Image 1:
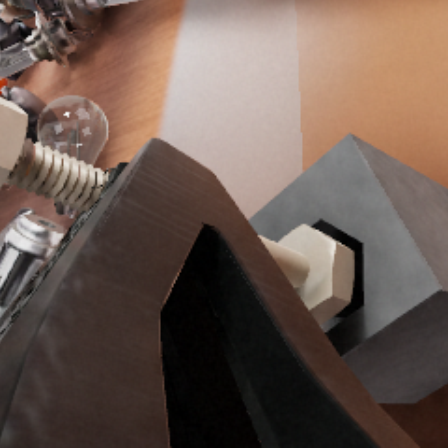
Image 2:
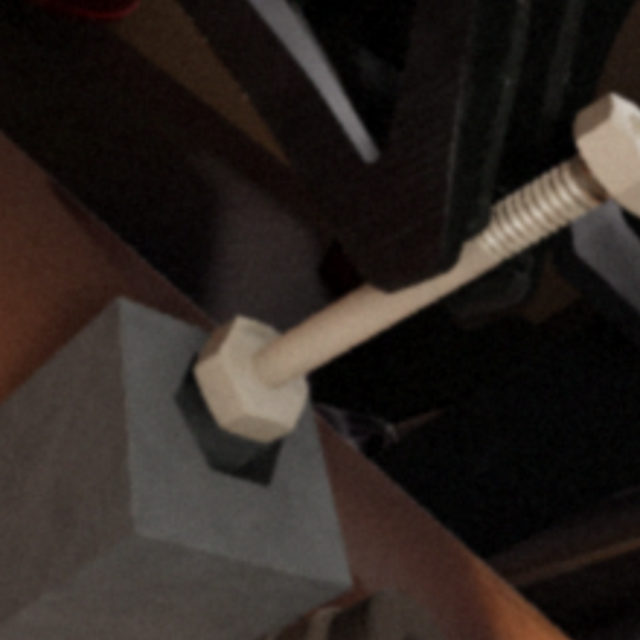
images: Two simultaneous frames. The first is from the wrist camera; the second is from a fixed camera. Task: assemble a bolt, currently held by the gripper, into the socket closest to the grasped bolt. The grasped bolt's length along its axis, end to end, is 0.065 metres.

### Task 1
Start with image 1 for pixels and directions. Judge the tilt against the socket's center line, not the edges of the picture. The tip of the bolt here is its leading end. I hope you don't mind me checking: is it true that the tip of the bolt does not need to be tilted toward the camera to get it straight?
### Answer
Yes

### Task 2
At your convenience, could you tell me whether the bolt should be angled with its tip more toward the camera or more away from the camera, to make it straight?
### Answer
Away

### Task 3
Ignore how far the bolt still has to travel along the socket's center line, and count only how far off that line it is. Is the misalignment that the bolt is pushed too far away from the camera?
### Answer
No

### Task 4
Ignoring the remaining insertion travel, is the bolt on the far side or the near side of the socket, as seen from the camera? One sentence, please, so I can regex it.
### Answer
It is on the near side.

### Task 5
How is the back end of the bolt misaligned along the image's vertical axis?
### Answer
Tilted up

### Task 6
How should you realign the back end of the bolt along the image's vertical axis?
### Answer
Tilt it down

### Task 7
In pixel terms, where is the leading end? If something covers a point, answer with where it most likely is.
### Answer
(319, 280)

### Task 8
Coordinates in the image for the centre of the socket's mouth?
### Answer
(320, 275)

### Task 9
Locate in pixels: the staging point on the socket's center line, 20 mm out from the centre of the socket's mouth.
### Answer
(247, 256)

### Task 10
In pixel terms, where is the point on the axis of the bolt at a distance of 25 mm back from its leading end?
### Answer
(215, 239)

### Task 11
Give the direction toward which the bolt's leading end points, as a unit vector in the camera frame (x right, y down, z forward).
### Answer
[0.68, 0.37, 0.63]

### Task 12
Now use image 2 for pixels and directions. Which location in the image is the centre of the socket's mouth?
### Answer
(230, 418)

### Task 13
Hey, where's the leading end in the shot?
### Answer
(237, 387)

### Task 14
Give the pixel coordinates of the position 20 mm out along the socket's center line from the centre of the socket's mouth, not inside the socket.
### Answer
(328, 346)

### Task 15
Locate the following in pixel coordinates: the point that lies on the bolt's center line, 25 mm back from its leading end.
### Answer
(367, 310)

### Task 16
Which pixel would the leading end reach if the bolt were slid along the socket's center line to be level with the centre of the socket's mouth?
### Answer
(220, 400)

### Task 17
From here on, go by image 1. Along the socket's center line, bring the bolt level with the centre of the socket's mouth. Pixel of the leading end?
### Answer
(331, 283)

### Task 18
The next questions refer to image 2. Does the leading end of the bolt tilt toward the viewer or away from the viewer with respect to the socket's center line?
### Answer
Away

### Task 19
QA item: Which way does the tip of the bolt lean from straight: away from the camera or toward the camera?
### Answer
The tip leans 4.4° away from the camera.
